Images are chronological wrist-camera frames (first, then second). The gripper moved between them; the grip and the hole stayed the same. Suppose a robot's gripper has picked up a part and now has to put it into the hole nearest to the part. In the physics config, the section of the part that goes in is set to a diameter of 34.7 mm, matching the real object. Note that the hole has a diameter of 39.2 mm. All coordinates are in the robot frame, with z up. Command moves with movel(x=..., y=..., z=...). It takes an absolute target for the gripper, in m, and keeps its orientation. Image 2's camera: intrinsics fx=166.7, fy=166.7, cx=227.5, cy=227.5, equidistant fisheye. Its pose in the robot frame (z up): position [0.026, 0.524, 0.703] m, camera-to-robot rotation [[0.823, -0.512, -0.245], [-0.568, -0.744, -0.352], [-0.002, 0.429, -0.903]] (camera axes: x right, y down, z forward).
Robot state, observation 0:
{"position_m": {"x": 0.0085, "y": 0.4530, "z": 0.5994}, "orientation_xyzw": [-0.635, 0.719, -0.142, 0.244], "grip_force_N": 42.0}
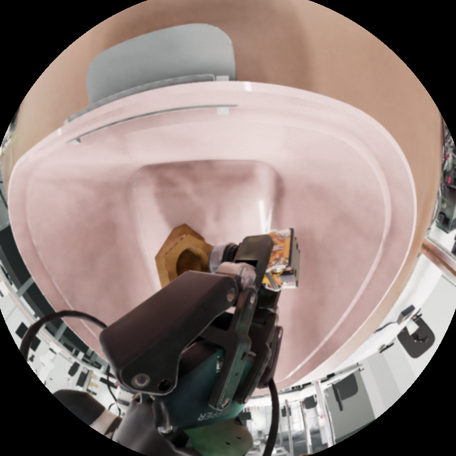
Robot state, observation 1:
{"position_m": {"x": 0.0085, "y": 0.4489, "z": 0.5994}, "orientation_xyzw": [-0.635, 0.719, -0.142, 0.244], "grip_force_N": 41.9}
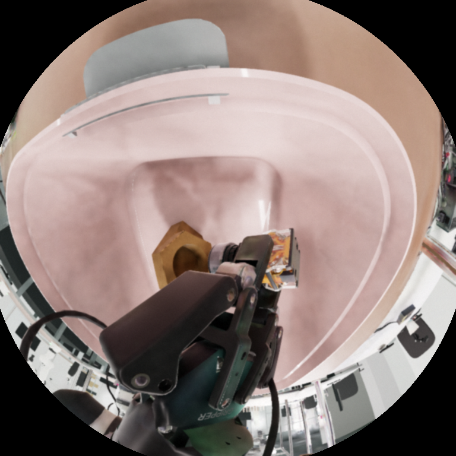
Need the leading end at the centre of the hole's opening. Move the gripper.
movel(x=-0.0140, y=0.4597, z=0.5978)
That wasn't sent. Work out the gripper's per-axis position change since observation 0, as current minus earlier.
{"x": 0.0000, "y": -0.0041, "z": 0.0000}
